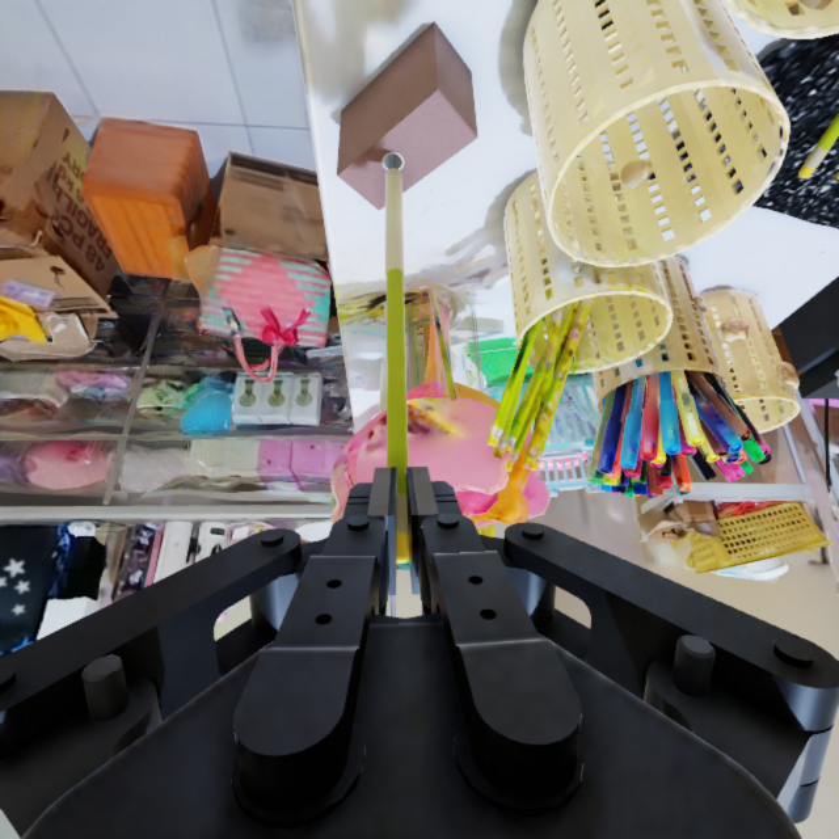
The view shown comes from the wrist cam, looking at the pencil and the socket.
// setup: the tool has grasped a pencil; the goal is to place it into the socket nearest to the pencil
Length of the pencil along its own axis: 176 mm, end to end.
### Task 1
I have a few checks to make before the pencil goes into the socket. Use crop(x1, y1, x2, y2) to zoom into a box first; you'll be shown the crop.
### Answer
crop(320, 110, 460, 250)
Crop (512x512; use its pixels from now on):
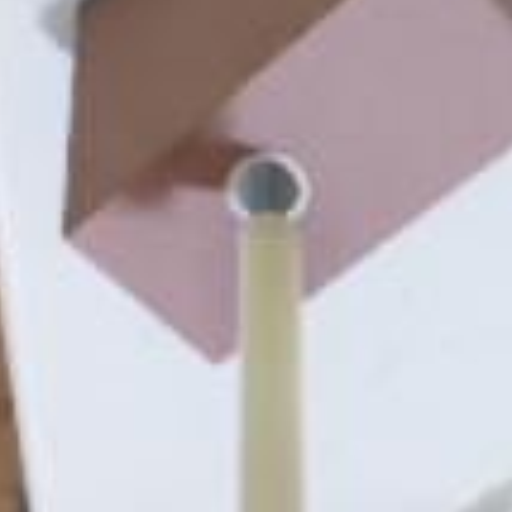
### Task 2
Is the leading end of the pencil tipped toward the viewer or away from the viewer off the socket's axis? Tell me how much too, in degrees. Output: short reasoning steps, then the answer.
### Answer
Leading end at [269, 230]
30 mm back along its center line: [271, 394]
If it were straight, that would be at [268, 408]
The difference has a component of 13.9 px toward the viewer
At about 6.53 px/mm, that's 13.9 / 6.53 = 2.1 mm
Its tail end leans asin(2.1 / 30) = 4° that way, so its leading end points away from the viewer
Answer: away, 4 deg
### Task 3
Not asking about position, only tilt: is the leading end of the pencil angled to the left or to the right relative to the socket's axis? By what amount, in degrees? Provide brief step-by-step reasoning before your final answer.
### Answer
Leading end at [269, 230]
30 mm back along its center line: [271, 394]
If it were straight, that would be at [268, 408]
The difference has a component of 2.7 px to the right
At about 8.42 px/mm, that's 2.7 / 8.42 = 0.3 mm
Its tail end leans asin(0.3 / 30) = 1° that way, so its leading end points to the left
Answer: left, 1 deg
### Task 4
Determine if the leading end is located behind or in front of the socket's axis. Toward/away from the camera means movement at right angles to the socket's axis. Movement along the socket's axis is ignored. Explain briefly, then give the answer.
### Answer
Leading end at [269, 230], socket at [267, 190]
Gap along the axis ≈ 11.4 mm
Pushed straight in, it lands at [269, 167]
Its miss has a component of 22.5 px toward the viewer
Scale that way ≈ 6.85 px/mm
Offset = 22.5 / 6.85 = 3.3 mm
Answer: in front
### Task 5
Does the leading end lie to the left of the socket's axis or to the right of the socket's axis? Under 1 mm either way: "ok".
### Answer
ok
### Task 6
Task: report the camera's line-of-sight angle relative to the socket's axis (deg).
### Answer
38 deg
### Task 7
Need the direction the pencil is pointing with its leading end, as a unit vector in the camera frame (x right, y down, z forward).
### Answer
[-0.03, -0.88, 0.47]
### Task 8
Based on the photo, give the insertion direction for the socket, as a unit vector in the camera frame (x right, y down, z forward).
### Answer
[-0.02, -0.91, 0.41]
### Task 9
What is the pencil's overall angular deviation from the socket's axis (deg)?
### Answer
4 deg
